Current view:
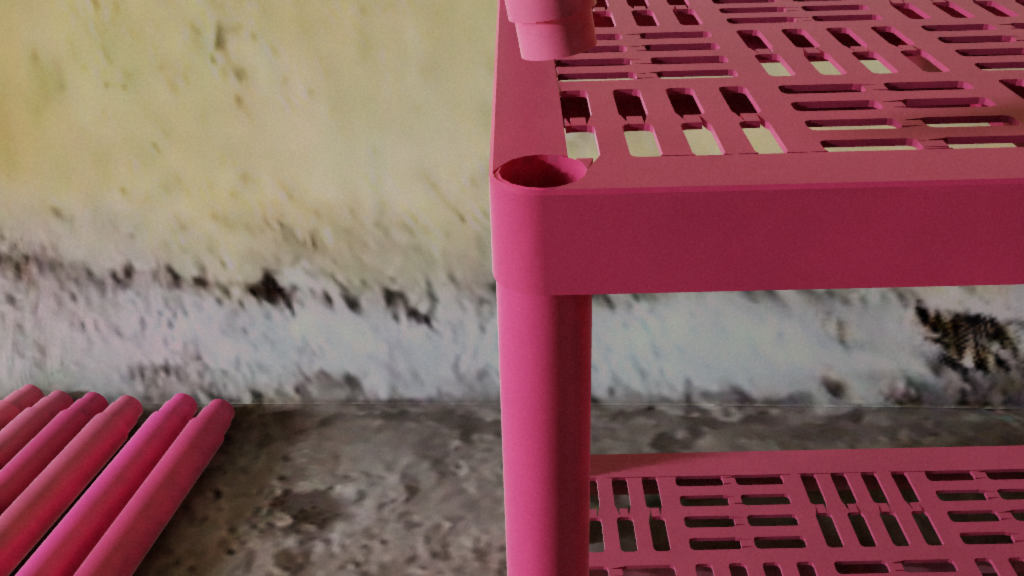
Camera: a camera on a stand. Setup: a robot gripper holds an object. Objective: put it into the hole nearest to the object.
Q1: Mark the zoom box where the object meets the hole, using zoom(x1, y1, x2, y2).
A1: zoom(450, 0, 720, 270)
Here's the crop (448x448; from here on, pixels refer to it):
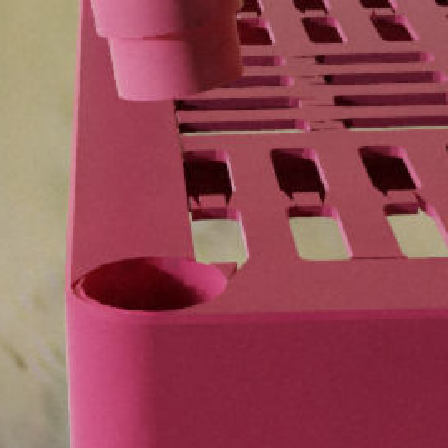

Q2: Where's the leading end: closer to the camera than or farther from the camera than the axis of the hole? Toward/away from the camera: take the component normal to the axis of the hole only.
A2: Farther

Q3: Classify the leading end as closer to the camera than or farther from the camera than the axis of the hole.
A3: Farther
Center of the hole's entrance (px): (153, 284)
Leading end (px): (180, 82)
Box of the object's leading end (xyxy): [118, 63, 244, 101]
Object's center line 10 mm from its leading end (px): (168, 11)
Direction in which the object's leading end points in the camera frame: [0.19, 0.89, 0.42]
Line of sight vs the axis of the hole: 68°
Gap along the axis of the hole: 28 mm
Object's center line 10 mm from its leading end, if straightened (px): (180, 10)
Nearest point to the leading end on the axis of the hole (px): (151, 92)
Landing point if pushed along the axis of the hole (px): (181, 271)
